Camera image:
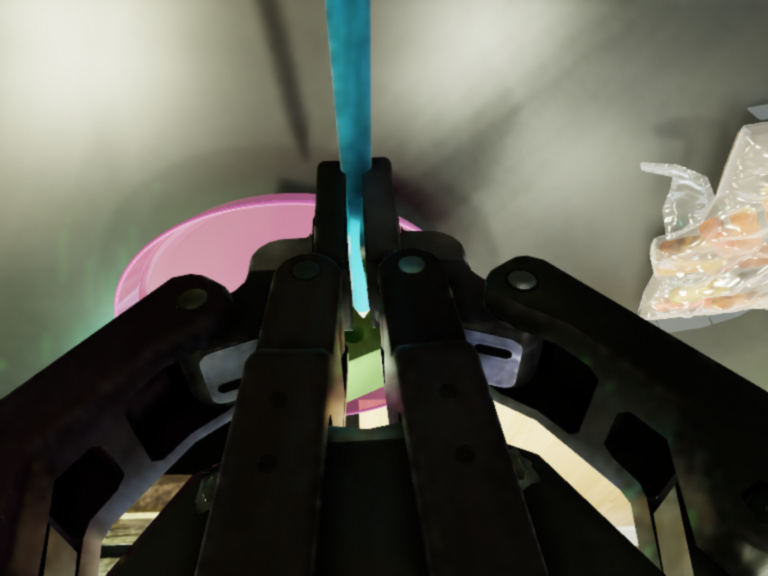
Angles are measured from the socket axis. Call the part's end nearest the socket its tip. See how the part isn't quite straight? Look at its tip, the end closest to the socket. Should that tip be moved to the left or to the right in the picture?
Left
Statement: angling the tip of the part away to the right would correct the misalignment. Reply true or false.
false
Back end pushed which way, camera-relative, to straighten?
Away from the camera.
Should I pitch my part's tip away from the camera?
No.
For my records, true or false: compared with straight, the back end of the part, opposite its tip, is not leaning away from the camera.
True
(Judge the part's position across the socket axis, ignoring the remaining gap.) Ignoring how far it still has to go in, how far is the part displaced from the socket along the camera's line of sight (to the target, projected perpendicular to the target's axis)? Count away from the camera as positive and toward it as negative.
-2.1 mm
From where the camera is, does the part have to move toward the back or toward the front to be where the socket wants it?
back
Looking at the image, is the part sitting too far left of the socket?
No
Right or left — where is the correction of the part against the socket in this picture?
Left
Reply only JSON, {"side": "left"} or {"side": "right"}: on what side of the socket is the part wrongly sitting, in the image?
{"side": "right"}
